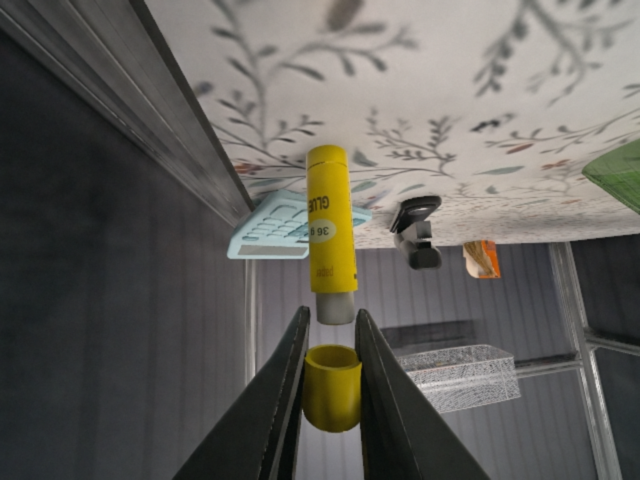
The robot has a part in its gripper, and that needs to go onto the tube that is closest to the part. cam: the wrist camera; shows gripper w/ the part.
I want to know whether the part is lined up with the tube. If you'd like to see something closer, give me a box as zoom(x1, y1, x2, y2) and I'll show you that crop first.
zoom(230, 290, 390, 450)
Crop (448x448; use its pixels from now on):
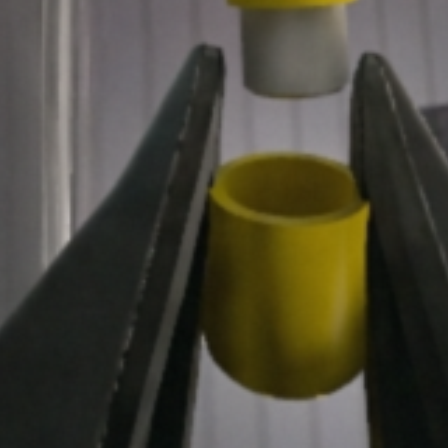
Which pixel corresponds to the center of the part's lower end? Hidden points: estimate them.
[288, 183]
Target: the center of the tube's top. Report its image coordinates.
[296, 86]
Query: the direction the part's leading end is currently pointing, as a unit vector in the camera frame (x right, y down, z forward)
[0.02, -0.99, 0.11]
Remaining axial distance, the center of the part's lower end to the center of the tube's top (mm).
11.8 mm
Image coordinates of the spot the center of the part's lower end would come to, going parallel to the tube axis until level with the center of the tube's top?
[284, 105]
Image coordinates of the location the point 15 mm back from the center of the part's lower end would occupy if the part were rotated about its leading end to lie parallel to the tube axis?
[294, 287]
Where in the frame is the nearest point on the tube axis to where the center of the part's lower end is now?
[300, 154]
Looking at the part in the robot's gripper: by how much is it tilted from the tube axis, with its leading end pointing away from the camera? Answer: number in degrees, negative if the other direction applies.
-1.9
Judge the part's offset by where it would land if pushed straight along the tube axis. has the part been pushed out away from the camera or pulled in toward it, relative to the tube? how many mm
pulled in toward the camera, 12.5 mm
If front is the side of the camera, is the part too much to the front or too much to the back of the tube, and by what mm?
Too much to the front, 12.5 mm.
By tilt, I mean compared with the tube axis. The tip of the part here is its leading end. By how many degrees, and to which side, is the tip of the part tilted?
4.0° to the right
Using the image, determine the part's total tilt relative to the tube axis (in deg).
4.4
